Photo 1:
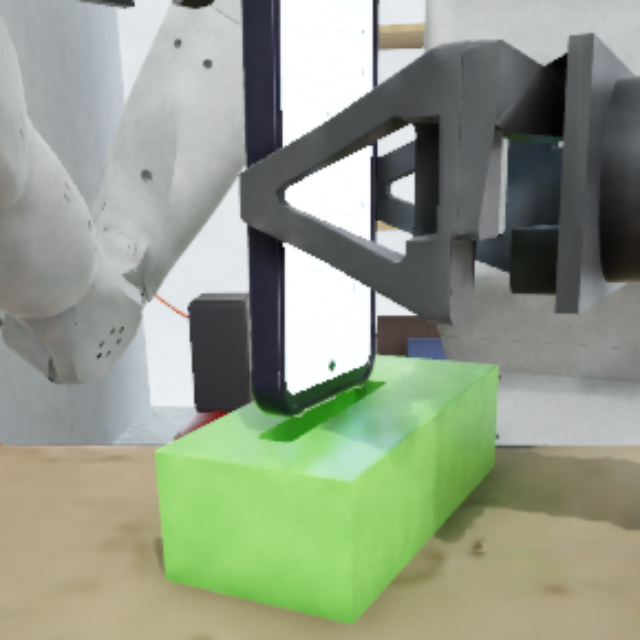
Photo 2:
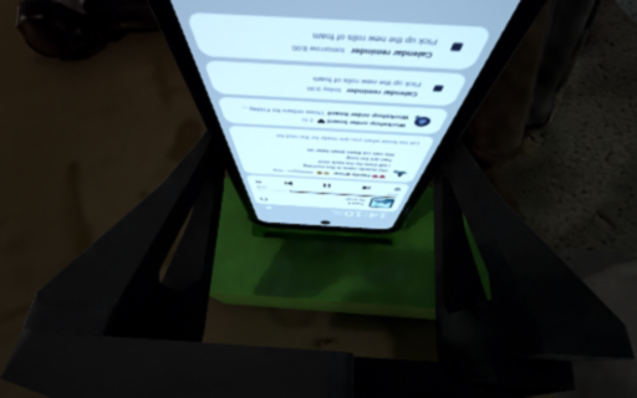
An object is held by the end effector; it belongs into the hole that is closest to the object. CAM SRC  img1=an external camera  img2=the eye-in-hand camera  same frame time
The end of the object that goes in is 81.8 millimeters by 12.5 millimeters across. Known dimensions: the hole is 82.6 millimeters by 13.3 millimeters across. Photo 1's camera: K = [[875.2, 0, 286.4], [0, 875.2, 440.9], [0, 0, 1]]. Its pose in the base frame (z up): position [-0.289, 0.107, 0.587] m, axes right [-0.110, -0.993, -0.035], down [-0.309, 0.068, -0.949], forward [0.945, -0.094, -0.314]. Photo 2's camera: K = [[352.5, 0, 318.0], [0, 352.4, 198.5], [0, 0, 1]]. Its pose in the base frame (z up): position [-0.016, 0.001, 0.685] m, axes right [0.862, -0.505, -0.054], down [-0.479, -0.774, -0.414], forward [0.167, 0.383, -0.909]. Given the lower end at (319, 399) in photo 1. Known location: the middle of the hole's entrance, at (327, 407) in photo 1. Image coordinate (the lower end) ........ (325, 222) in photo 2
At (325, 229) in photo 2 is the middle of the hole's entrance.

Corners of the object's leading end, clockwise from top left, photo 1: (260, 418), (343, 381), (370, 384), (291, 421)
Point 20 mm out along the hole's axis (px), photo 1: (326, 353)
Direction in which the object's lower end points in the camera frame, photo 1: [0.02, 0.97, 0.26]
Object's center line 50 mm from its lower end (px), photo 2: (327, 180)
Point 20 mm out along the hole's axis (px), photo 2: (323, 216)
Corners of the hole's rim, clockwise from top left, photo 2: (254, 214), (399, 222), (400, 245), (250, 236)
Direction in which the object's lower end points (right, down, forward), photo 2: [0.00, 0.42, 0.91]
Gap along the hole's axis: 2.6 mm
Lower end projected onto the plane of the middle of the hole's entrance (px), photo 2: (325, 224)
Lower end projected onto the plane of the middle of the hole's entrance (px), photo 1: (320, 406)
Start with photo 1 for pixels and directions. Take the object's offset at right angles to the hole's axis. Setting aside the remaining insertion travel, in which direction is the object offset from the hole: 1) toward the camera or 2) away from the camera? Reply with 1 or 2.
2
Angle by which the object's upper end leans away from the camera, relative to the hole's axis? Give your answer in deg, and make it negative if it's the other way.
3
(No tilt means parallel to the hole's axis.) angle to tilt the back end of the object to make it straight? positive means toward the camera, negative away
+3°
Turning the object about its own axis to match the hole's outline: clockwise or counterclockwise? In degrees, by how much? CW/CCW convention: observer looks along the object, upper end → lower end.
Clockwise, 1°
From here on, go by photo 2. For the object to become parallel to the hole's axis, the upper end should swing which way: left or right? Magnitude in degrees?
Left, 3°
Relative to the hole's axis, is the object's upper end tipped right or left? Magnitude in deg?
Right, 3°
